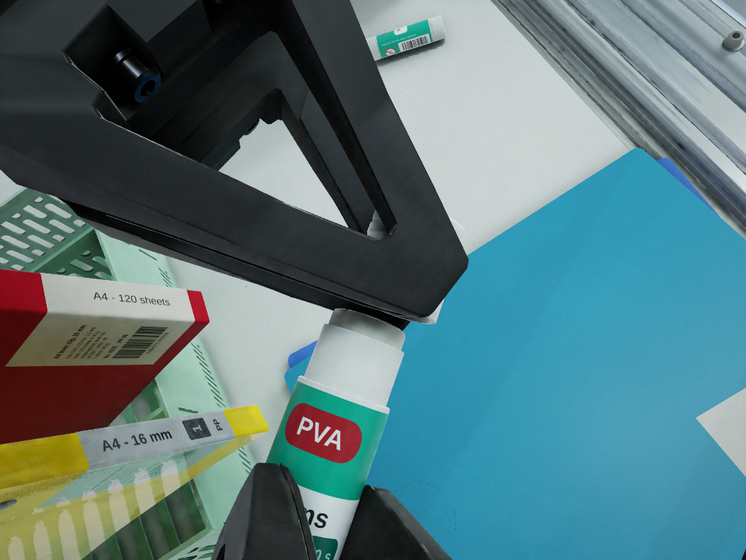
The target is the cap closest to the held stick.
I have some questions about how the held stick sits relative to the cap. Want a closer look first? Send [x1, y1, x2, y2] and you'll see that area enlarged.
[170, 200, 530, 560]
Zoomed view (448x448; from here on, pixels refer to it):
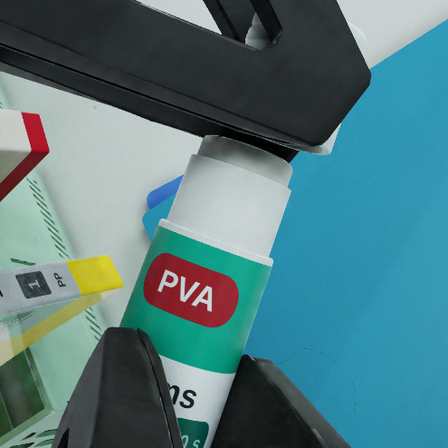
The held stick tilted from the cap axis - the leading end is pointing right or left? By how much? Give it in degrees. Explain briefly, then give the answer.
Leading end at (249, 150)
30 mm back along its center line: (184, 330)
If it were straight, that would be at (183, 329)
The difference has a component of 1.3 px right
At about 6.4 px/mm, that's 1.3 / 6.4 = 0.2 mm
Its tail end leans asin(0.2 / 30) = 0° that way
Final answer: 0°
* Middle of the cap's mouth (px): (273, 133)
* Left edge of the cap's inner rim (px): (222, 115)
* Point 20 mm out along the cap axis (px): (230, 250)
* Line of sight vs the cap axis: 81°
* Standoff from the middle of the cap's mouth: 3.9 mm
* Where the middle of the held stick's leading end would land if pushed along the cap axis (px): (257, 128)
